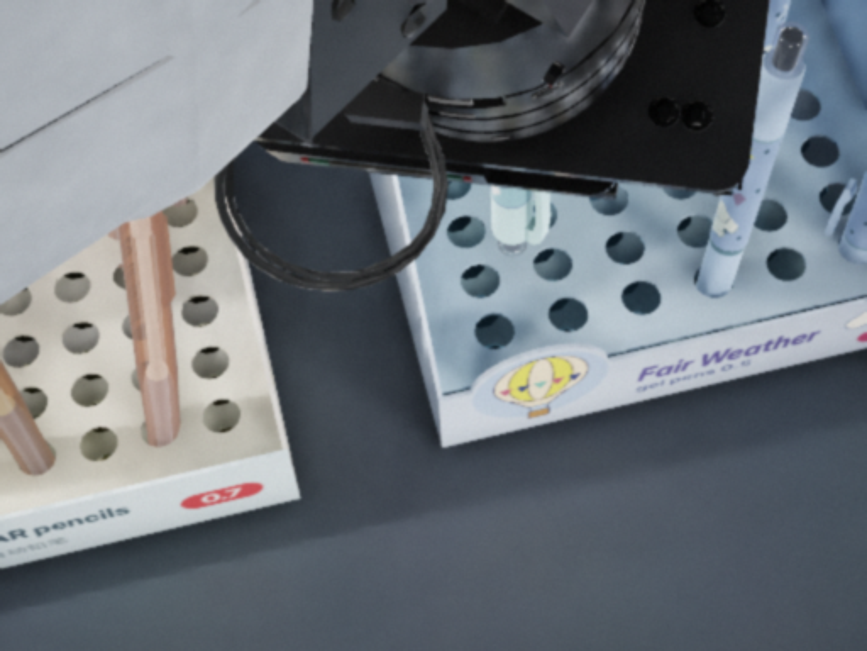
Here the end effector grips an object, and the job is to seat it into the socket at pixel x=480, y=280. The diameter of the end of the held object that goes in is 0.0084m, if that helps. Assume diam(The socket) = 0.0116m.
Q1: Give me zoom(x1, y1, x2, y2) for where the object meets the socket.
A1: zoom(400, 150, 590, 340)
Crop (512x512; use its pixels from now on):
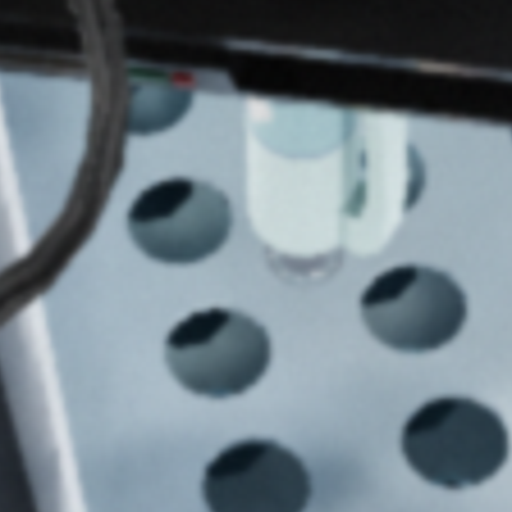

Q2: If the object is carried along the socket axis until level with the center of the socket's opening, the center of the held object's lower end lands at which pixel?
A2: (306, 351)

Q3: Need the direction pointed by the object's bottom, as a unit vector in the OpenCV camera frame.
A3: [0.05, 0.36, 0.93]

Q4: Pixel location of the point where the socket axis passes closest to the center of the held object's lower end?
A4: (212, 255)

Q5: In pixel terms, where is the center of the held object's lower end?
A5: (305, 256)

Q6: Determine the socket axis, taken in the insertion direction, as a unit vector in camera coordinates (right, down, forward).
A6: [0.05, 0.44, 0.90]

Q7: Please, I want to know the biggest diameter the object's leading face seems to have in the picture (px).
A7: 79 px

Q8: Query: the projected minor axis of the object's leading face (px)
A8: 71 px

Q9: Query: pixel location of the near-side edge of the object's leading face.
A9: (306, 292)

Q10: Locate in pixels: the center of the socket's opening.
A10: (217, 350)

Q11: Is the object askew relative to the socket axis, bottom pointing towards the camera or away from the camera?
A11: Away

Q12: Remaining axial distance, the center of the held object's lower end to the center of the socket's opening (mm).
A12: 21.9 mm

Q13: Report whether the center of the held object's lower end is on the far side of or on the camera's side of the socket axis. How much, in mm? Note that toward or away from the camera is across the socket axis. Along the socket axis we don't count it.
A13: Camera's side, 0.5 mm
